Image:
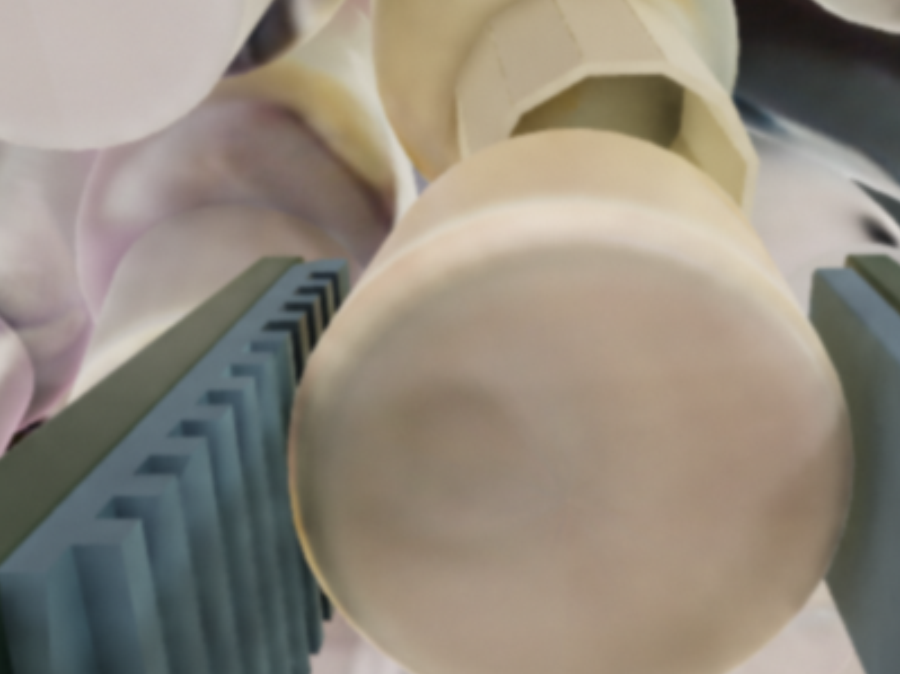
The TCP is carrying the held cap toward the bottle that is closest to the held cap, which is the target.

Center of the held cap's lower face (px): [574, 334]
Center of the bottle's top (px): [617, 202]
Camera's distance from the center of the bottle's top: 11.4 cm
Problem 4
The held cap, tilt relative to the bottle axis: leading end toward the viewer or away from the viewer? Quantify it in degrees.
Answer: Away, 17°
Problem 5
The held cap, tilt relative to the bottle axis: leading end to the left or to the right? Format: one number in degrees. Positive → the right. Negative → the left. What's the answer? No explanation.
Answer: 4
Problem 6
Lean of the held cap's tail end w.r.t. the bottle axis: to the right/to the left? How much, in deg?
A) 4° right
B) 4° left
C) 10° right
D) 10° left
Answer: B
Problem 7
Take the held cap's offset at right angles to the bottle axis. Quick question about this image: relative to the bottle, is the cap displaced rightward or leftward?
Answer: It's displaced leftward.
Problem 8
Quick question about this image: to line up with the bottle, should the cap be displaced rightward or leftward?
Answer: It should be displaced rightward.
